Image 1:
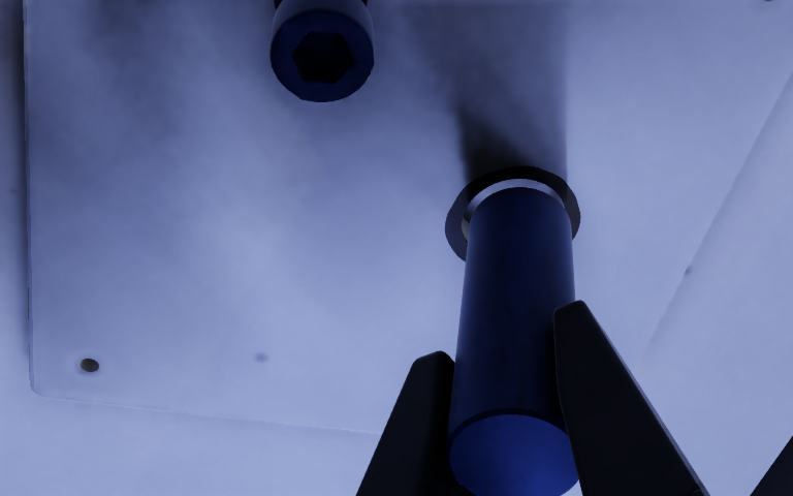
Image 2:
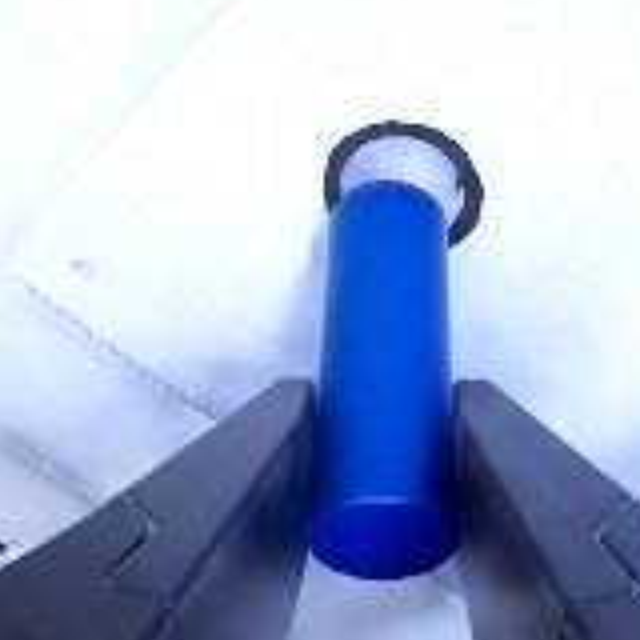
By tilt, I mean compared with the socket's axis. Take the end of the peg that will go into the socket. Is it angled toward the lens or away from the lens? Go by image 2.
Toward the lens

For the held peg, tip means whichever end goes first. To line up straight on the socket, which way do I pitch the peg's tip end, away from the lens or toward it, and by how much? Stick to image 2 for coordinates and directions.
Away from the lens, 7.0°

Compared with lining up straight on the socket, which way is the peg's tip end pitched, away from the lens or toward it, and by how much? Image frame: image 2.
Toward the lens, 7.0°

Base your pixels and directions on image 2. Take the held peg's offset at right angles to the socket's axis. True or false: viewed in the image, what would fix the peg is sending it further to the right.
True

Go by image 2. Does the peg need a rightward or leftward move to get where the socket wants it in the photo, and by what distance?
Rightward, 0.8 mm

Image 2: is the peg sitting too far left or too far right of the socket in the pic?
too far left

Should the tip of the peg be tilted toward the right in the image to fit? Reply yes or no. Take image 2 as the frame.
yes

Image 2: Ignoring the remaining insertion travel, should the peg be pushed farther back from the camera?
No.

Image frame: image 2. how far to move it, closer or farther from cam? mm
closer, 2.2 mm

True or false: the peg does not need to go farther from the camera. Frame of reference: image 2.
True
